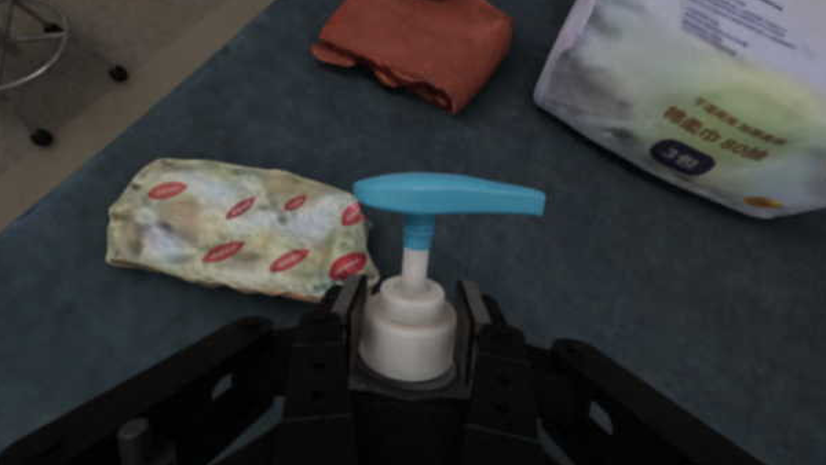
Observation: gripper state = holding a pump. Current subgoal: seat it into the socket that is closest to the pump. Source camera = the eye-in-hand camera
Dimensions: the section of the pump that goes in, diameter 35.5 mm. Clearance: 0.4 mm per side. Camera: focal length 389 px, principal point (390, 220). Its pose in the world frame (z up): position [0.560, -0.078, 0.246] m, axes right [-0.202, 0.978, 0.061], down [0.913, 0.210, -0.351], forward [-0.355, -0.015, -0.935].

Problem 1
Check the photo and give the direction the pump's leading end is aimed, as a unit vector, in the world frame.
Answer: [0.80, 0.12, -0.59]

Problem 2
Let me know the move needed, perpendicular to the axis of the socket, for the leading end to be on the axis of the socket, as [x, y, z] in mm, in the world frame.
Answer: [-3.3, -0.5, -5.3]

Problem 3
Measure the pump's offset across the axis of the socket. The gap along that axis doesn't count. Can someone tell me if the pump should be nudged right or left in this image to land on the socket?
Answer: It should be nudged left.

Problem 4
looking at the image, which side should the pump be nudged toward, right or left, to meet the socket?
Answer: left

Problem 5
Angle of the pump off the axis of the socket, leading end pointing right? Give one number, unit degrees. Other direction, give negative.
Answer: 6.7

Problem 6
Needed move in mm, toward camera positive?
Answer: -6.2 mm

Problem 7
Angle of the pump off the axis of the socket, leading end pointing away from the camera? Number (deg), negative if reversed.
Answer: 4.8

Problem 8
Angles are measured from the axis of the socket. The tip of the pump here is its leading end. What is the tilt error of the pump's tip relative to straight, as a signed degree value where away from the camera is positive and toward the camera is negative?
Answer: +4.8°

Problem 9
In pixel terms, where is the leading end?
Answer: (406, 351)

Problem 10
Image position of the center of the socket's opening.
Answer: (402, 354)

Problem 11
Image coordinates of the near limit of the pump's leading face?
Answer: (400, 380)

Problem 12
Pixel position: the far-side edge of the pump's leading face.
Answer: (411, 327)

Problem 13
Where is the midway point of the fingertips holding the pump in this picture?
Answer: (409, 306)

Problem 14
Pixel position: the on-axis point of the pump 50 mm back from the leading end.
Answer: (418, 227)

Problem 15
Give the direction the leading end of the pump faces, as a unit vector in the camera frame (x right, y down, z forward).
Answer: [-0.08, 0.96, 0.26]

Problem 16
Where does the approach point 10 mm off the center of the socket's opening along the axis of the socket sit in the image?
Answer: (407, 332)

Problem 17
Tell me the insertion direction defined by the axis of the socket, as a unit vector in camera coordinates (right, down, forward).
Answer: [-0.20, 0.96, 0.20]

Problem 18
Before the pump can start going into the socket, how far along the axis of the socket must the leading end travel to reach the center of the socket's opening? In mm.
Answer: 5.3 mm

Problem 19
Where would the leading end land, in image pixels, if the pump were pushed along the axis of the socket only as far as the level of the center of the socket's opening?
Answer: (403, 363)

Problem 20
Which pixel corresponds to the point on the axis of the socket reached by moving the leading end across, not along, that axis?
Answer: (405, 342)
